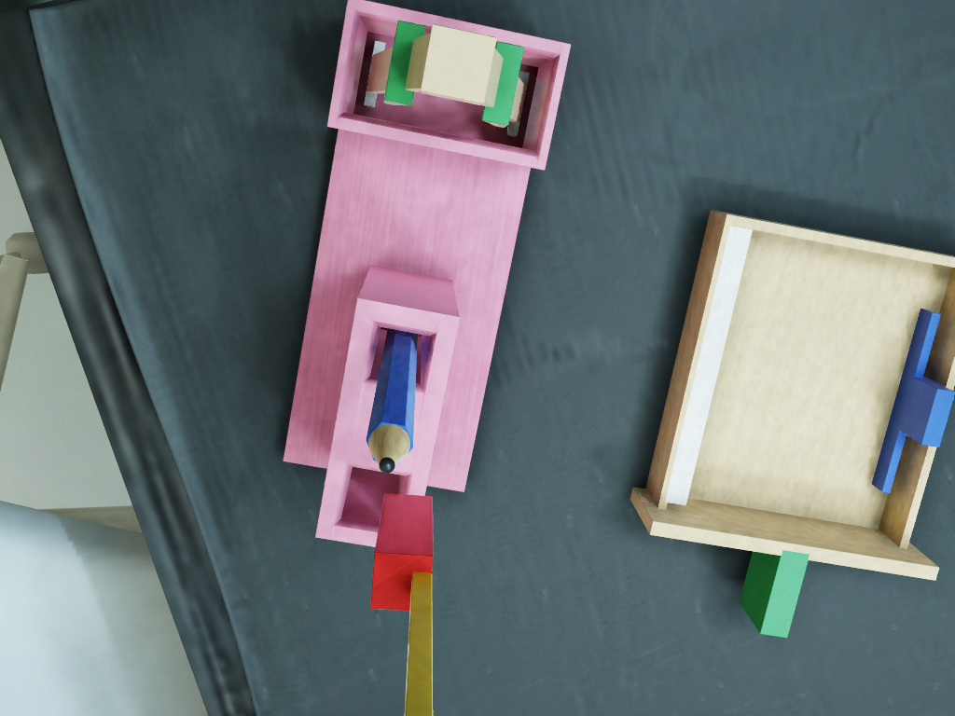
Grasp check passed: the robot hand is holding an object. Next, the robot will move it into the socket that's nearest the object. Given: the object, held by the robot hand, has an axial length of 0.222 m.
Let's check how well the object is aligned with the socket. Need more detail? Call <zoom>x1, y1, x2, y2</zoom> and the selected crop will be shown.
<zoom>310, 390, 530, 610</zoom>
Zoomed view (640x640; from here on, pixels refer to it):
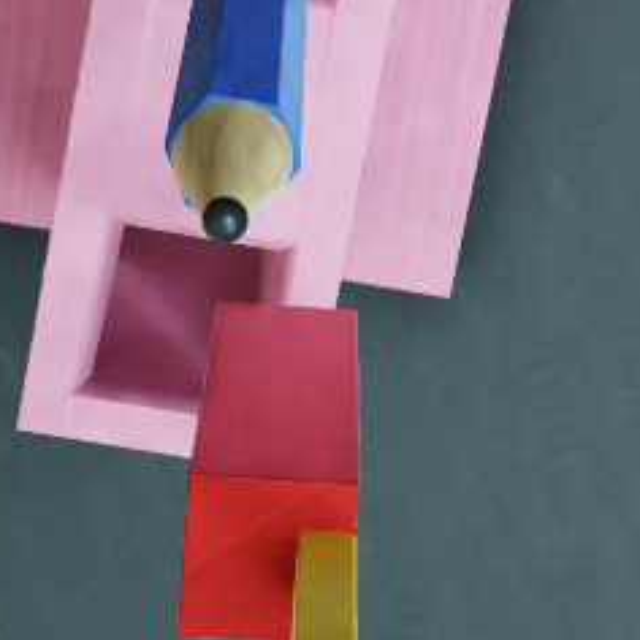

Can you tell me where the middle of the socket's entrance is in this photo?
(184, 319)

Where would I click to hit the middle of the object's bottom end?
(282, 372)

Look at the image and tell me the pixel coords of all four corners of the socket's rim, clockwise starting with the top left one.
(107, 214), (294, 246), (260, 421), (75, 391)

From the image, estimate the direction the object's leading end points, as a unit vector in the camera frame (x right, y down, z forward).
[-0.05, -0.12, 0.99]

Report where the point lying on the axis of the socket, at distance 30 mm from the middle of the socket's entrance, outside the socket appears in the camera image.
(170, 417)

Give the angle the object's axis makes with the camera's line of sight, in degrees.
16 degrees

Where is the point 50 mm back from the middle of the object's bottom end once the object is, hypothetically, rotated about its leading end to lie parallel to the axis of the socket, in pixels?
(273, 573)

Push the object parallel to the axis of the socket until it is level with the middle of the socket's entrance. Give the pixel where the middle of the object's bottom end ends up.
(287, 288)

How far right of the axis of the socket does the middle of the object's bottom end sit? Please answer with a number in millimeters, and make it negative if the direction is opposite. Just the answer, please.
11

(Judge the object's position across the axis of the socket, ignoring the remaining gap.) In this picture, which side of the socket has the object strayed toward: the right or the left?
It has strayed toward the right.

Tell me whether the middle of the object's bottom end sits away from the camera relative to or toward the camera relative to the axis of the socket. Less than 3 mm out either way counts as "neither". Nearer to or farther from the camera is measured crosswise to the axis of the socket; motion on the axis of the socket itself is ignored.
Toward

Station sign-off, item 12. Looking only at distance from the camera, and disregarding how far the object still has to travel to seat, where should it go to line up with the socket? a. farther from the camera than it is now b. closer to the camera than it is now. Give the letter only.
a

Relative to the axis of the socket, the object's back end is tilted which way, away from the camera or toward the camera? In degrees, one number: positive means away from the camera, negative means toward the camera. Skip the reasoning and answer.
-5

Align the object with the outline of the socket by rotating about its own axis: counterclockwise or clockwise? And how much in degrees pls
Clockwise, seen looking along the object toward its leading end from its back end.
Clockwise, 6 degrees

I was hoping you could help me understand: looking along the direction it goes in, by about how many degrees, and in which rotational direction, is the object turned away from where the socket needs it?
6° counterclockwise
